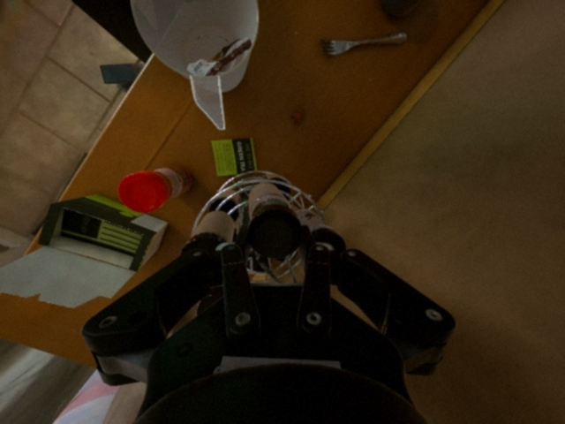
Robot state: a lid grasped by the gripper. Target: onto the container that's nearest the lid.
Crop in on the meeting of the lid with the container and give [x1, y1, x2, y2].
[220, 180, 320, 280]
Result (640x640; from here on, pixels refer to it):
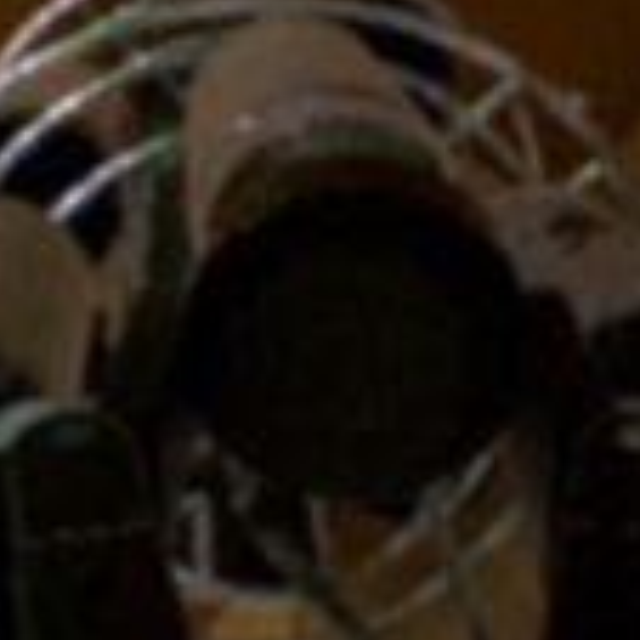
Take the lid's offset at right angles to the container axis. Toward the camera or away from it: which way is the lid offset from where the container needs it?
Away
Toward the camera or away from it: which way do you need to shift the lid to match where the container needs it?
Toward
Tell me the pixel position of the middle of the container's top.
(329, 220)
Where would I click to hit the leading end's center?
(355, 310)
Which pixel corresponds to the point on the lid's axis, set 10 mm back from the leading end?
(356, 346)
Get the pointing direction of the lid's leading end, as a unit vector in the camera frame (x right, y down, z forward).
[-0.04, -0.38, 0.92]
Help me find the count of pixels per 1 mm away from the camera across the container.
6.0
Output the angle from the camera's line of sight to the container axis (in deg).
18.8 degrees
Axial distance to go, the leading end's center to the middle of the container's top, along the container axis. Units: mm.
Hard to tell at this size: about 26 to 47 mm. A closer look would settle it.
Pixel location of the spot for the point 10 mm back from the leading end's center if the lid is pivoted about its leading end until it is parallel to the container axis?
(365, 339)
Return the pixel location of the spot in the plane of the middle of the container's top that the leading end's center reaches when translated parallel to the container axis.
(328, 232)
